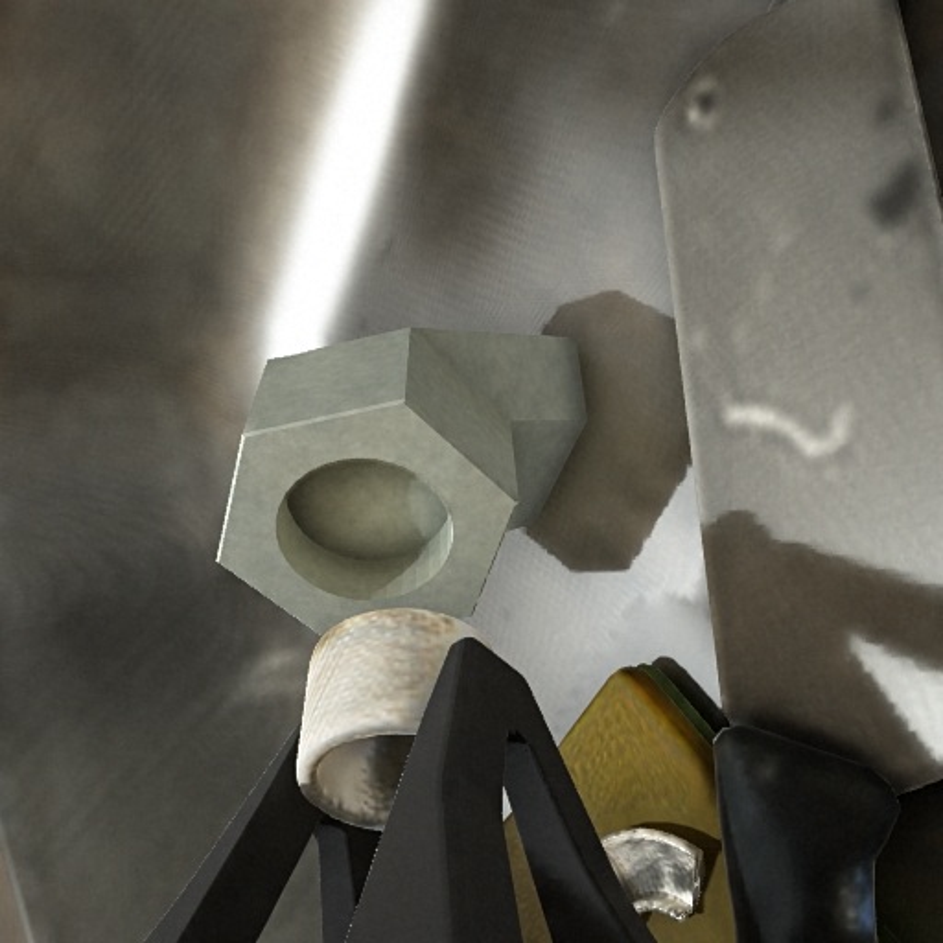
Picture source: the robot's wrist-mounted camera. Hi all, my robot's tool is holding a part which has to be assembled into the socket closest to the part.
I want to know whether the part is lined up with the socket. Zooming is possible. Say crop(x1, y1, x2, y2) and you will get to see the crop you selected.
crop(90, 310, 650, 870)
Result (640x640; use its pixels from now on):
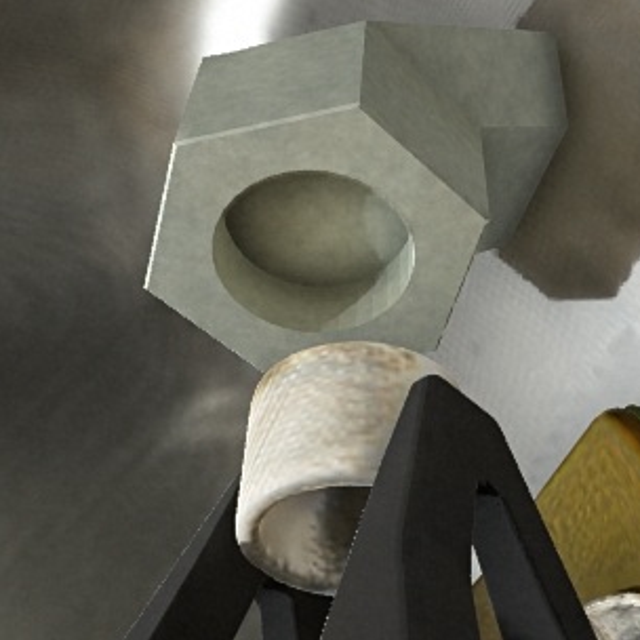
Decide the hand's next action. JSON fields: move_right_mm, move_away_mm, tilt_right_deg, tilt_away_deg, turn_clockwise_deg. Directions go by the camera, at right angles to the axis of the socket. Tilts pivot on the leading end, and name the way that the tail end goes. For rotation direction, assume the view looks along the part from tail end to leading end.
{"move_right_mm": -8.6, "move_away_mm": -1.8, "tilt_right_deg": -1, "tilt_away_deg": -9, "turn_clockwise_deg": 0}
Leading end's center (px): x=359, y=408
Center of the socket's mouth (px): x=313, y=255
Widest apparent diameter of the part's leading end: 214 px
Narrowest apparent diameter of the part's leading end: 130 px
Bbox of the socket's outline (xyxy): [211, 170, 413, 332]
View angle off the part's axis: 53.4 deg
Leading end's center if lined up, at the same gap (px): x=297, y=394
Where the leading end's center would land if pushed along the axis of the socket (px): x=366, y=268
